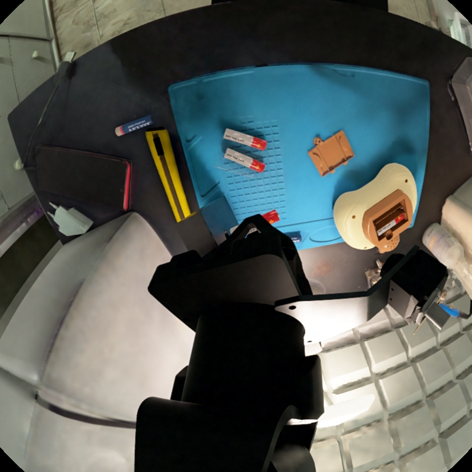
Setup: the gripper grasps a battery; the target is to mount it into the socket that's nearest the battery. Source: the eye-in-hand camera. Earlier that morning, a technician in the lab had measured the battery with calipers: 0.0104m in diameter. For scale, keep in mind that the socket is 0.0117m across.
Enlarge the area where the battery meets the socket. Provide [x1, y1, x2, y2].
[190, 190, 290, 290]
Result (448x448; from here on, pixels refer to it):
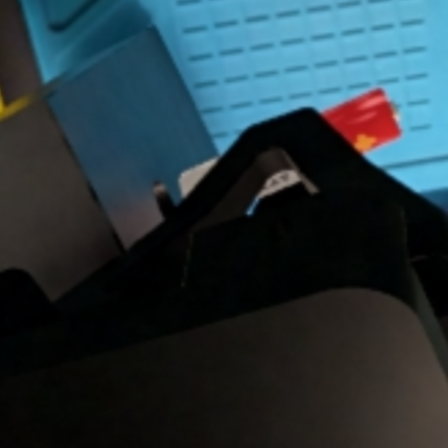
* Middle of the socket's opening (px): (168, 208)
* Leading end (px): (190, 198)
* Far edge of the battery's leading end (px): (195, 196)
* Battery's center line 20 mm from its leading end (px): (282, 158)
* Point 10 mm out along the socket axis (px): (214, 187)
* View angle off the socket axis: 75°
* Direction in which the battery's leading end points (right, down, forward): [-0.90, 0.39, 0.22]
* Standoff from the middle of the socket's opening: 3.1 mm
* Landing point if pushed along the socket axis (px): (176, 204)

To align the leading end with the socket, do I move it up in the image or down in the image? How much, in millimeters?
0.0 mm

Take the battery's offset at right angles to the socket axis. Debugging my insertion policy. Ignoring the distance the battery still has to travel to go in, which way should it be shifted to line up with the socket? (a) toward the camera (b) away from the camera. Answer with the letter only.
a
